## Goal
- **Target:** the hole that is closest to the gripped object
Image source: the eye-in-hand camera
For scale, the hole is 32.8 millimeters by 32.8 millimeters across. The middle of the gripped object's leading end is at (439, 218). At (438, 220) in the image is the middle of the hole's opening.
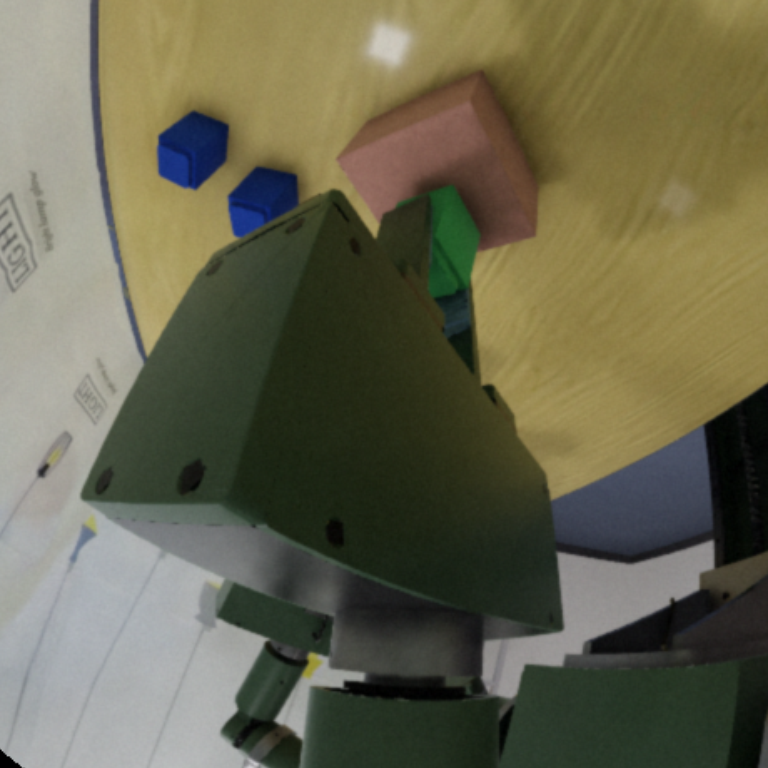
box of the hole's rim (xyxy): [396, 184, 481, 251]
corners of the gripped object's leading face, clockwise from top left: (397, 202), (453, 184), (480, 234), (427, 248)
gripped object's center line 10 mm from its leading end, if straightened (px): (435, 230)
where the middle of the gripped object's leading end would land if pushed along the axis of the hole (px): (439, 217)
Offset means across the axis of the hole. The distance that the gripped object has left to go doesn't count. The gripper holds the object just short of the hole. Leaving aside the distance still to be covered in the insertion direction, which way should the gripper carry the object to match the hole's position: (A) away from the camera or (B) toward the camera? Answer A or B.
A
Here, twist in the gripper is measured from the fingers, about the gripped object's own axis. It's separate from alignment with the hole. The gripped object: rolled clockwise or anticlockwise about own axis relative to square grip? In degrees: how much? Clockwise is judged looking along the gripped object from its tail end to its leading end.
0 deg
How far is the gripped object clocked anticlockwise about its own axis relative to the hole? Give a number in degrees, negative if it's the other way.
-1
